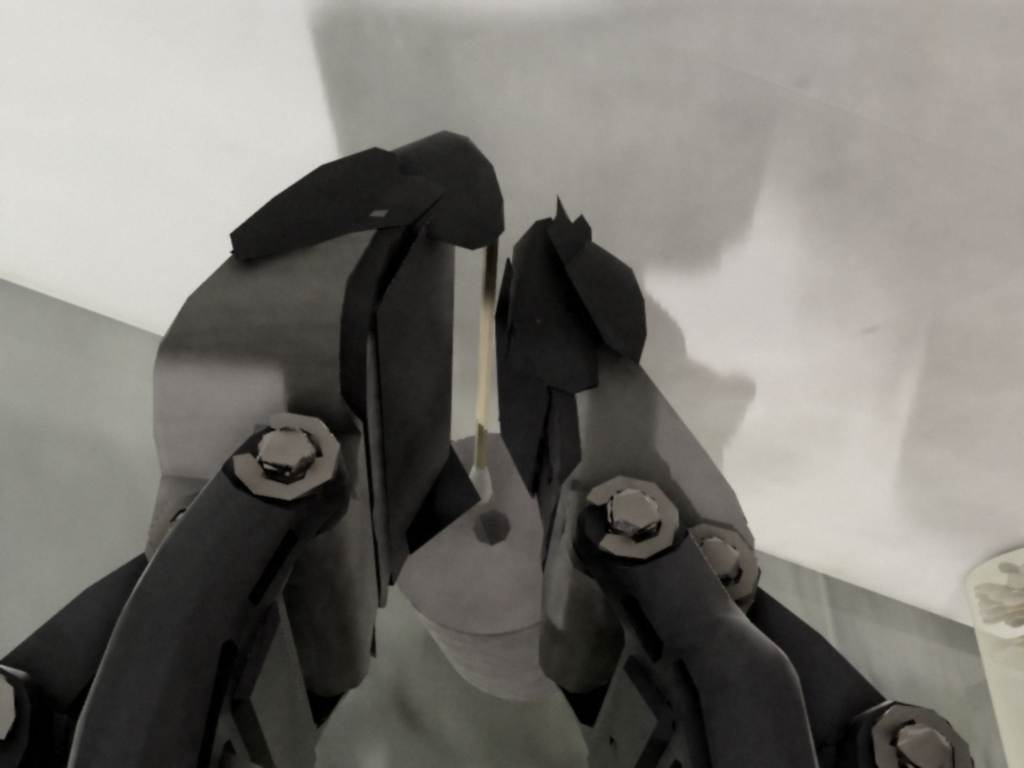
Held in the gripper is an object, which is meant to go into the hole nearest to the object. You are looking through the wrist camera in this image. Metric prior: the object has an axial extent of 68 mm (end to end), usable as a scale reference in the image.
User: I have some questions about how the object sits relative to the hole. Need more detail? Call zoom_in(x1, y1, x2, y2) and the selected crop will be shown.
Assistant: zoom_in(380, 420, 540, 580)
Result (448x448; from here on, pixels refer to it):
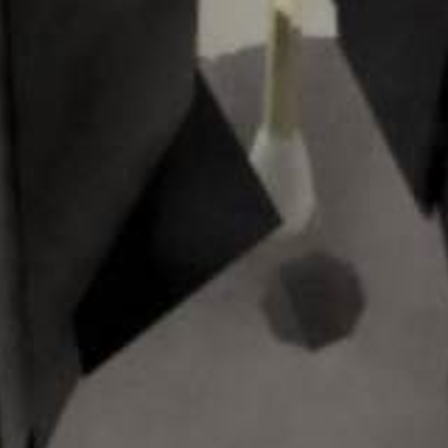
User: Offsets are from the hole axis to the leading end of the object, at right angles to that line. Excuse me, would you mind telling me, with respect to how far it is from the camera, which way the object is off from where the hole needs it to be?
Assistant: Too far from the camera
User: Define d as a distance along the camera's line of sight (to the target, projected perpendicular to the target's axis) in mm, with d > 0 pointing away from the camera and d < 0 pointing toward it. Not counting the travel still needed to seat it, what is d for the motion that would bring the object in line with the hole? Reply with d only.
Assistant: -3.9
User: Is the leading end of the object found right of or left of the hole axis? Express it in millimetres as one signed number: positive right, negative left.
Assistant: -1.3
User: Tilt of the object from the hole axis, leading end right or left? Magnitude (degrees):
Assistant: Left, 14 degrees
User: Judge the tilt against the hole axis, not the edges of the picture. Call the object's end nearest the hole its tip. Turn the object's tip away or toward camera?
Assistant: away
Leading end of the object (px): [273, 249]
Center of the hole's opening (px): [314, 301]
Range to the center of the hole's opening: 17.4 cm
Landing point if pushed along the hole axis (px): [276, 257]
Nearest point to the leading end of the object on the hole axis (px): [311, 293]
